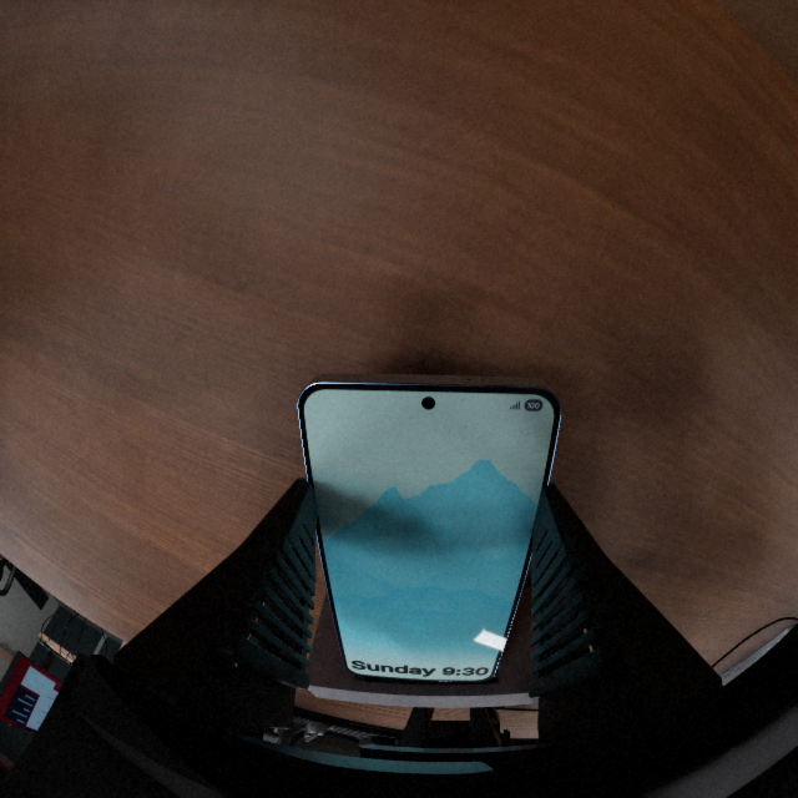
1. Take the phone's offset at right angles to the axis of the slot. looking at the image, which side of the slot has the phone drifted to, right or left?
left
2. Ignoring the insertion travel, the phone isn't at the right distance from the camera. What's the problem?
It's too close to the camera.
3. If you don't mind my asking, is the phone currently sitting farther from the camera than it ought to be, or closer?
closer
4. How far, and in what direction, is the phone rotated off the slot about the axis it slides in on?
2 degrees counterclockwise
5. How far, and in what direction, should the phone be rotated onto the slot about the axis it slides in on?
2 degrees clockwise
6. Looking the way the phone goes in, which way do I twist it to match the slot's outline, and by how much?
Clockwise, 2°
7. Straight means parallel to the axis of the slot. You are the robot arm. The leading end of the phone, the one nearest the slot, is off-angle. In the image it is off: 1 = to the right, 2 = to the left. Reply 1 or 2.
2
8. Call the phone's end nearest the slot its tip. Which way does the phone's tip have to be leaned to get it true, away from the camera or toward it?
Away
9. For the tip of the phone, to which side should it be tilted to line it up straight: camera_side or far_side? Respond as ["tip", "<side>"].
["tip", "far_side"]
